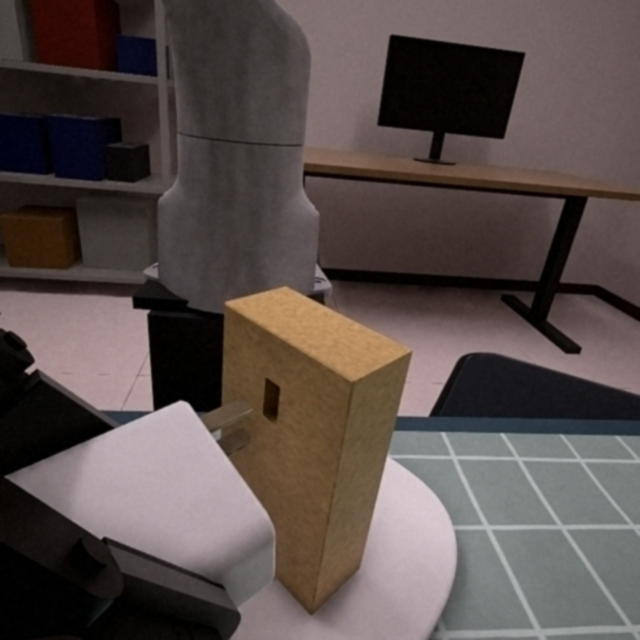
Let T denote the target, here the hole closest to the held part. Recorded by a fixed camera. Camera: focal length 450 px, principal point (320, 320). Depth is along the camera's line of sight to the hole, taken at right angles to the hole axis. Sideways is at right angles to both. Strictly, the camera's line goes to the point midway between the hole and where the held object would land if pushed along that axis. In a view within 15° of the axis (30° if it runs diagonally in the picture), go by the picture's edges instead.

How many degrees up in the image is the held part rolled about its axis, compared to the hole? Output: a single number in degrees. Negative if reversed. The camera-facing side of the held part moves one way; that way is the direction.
-5

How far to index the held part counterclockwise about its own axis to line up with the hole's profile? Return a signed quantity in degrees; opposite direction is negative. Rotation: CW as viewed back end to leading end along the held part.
+5

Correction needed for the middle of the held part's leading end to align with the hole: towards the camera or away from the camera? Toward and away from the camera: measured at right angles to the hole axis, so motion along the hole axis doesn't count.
away

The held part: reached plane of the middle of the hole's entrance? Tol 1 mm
no

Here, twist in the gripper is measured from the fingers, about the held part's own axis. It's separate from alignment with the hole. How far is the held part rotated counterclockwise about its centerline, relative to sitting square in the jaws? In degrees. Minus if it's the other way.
-7
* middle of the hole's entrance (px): (271, 401)
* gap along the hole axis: 13.1 mm
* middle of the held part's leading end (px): (248, 420)

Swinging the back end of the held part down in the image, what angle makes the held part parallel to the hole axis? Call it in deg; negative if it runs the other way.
0

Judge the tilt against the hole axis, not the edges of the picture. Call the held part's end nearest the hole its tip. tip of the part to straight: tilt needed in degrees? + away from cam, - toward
+11°

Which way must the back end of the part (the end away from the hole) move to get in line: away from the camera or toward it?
Toward it
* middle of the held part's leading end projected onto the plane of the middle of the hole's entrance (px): (282, 403)

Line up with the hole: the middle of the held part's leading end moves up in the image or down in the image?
up

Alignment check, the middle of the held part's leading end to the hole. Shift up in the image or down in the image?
up
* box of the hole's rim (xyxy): [262, 376, 280, 425]
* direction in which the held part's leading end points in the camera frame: [0.79, -0.31, 0.53]
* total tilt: 11°
